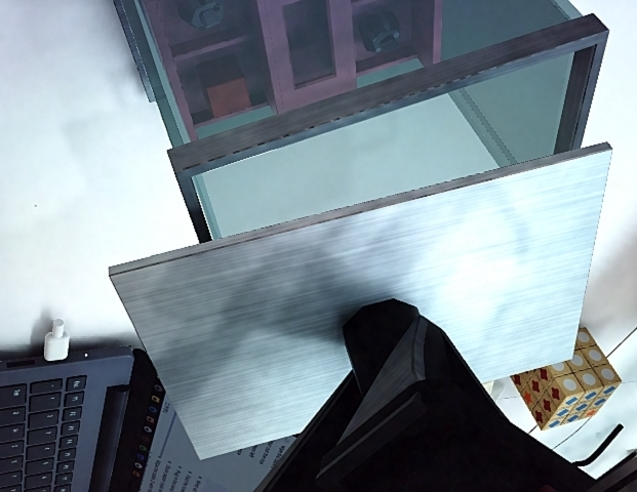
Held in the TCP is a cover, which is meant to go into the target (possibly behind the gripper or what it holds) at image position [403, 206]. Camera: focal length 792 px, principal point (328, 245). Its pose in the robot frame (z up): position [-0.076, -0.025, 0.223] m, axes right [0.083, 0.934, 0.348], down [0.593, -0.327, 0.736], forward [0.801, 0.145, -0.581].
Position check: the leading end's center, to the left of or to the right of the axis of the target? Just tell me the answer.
Left
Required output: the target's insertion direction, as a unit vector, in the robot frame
[0.00, 0.00, -1.00]
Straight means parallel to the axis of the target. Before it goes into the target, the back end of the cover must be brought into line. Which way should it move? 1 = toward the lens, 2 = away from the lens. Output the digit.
2
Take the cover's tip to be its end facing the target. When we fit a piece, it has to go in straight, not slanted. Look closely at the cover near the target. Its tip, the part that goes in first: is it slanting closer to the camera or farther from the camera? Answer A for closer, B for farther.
B
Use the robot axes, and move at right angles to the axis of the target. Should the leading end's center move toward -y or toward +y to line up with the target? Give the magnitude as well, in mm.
+y, 19.8 mm
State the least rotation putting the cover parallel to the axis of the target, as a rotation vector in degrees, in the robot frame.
[-6, 6, 0]
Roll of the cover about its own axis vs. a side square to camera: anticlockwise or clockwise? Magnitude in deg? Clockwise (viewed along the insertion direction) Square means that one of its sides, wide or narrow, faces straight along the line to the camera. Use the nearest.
Clockwise, 7.9 deg
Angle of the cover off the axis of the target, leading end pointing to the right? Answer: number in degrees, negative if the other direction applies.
+4.6
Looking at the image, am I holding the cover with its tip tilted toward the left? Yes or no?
No
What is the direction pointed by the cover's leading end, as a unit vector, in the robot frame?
[0.11, 0.11, -0.99]
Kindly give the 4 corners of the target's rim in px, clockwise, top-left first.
(193, 176), (595, 46), (551, 227), (245, 337)
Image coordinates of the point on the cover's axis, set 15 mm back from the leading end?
(384, 335)
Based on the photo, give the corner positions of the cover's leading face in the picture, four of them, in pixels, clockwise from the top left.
(147, 253), (558, 150), (536, 322), (213, 408)
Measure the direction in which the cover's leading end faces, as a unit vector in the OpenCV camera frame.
[-0.23, -0.70, 0.68]
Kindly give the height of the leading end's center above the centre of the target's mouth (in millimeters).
22.2 mm
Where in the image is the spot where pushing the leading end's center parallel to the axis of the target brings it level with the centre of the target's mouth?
(339, 232)
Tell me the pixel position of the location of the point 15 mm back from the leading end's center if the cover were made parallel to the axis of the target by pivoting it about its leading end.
(390, 337)
